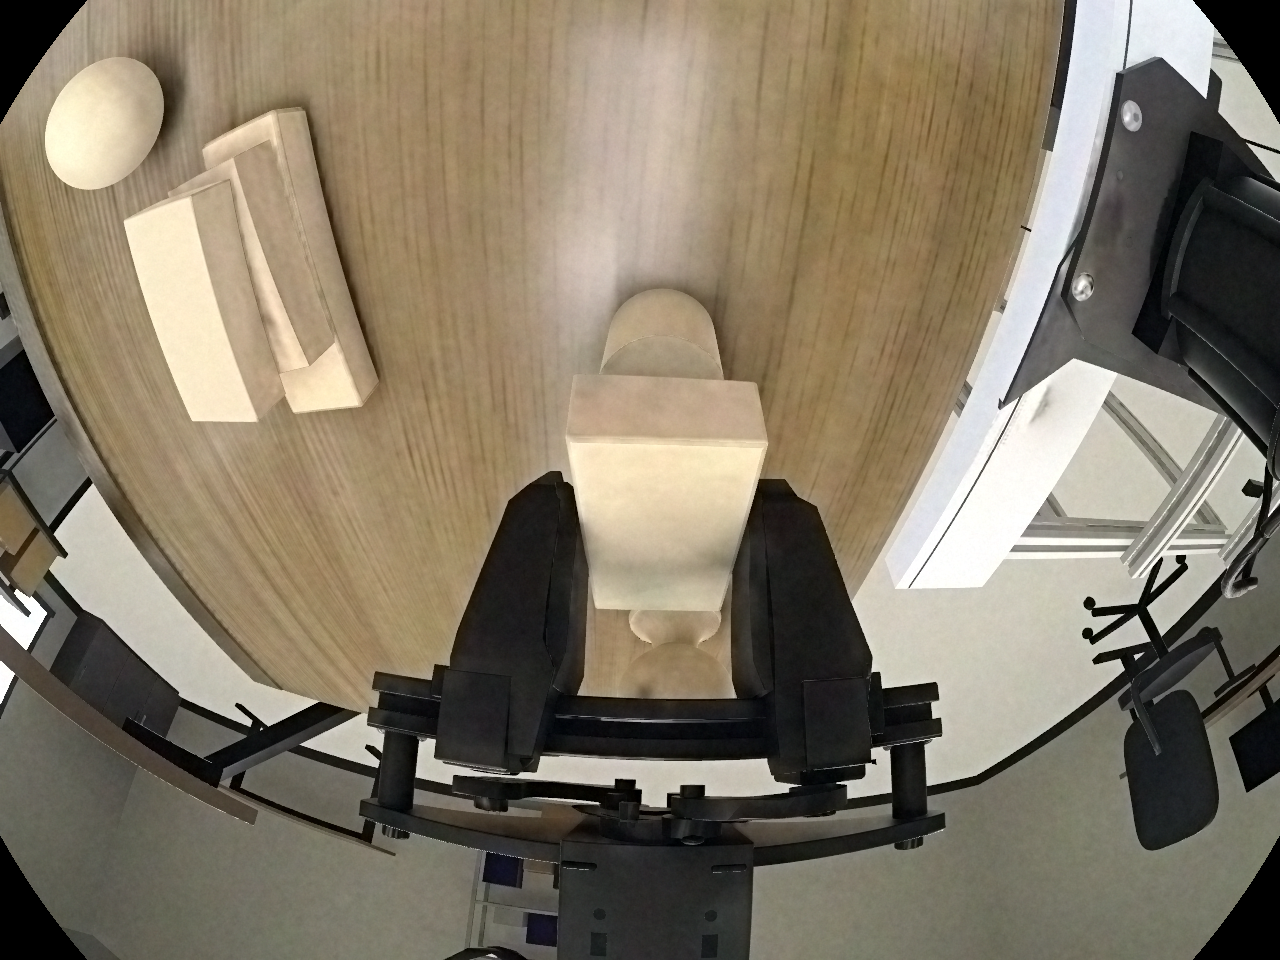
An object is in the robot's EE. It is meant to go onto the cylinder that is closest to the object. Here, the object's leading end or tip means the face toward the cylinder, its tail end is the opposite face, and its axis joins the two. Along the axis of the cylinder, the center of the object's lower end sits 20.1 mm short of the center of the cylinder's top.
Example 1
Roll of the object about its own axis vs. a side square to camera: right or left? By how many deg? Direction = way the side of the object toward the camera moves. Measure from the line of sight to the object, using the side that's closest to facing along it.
Right, 1 degree
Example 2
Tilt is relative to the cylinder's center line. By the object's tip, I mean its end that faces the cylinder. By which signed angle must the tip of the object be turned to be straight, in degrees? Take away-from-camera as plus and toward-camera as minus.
+10°
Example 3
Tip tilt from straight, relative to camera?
10° toward the camera.
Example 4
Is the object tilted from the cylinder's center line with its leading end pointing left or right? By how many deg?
0 degrees
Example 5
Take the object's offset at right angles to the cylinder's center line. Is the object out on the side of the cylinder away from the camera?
Yes
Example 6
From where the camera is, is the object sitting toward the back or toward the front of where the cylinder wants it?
back
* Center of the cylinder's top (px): (660,394)
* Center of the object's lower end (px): (662,488)
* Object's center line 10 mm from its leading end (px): (661,529)
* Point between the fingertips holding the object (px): (662,499)
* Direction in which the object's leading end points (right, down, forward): [0.03, -0.79, 0.62]
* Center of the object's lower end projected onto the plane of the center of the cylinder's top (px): (662,431)
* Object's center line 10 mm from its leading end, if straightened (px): (662,523)
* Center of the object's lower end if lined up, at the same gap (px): (660,449)
